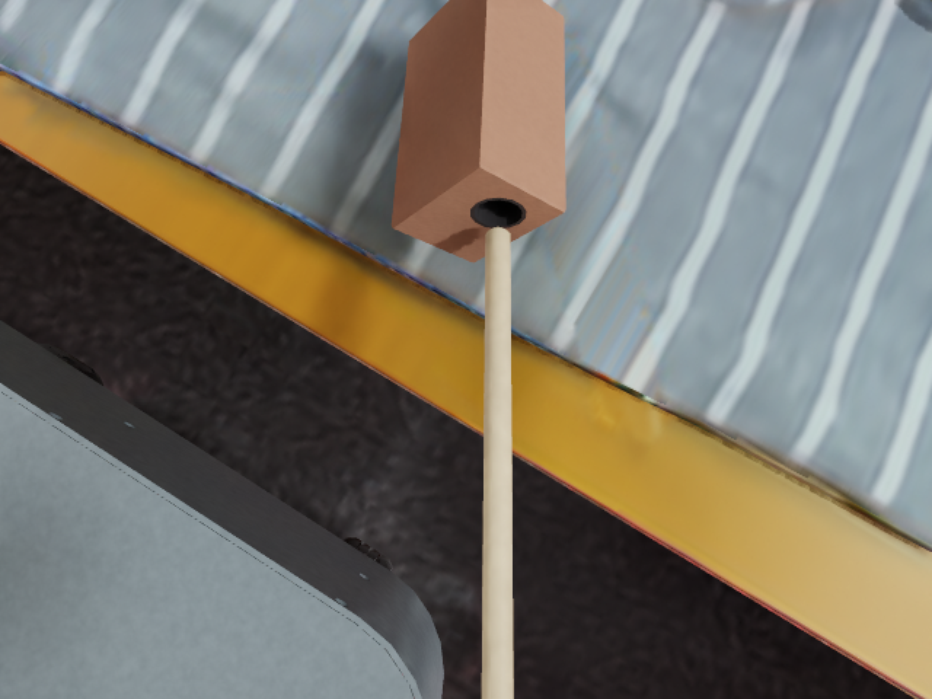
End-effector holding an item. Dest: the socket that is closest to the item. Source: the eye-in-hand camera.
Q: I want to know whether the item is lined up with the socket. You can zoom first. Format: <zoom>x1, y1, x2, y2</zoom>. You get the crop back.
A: <zoom>370, 170, 600, 400</zoom>
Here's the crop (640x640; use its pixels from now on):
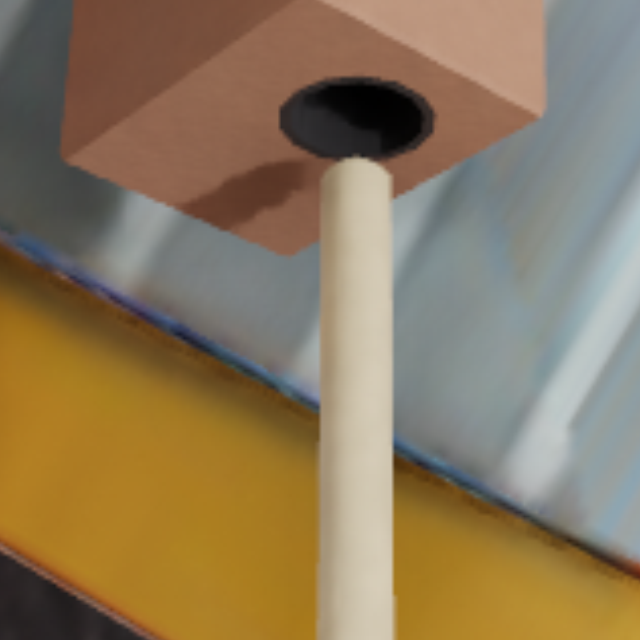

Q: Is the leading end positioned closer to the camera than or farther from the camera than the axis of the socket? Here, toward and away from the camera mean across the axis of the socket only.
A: Farther

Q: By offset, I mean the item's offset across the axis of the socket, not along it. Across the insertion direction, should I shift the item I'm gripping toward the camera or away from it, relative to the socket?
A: I should shift it toward the camera.

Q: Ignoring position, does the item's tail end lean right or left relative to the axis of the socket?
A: Right

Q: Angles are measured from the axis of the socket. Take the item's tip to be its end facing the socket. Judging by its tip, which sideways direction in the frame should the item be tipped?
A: Right

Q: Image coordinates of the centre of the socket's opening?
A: (356, 121)

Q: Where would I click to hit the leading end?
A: (356, 167)

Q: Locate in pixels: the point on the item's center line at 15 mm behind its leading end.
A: (355, 372)

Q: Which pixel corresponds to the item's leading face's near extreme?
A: (356, 148)

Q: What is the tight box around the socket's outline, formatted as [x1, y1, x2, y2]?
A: [290, 83, 423, 156]

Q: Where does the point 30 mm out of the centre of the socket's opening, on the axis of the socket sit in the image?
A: (343, 548)

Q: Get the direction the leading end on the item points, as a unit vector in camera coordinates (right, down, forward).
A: [0.02, -0.93, 0.38]

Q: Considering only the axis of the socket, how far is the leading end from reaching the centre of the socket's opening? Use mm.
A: 2.6 mm

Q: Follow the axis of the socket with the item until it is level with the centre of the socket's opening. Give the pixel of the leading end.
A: (357, 133)
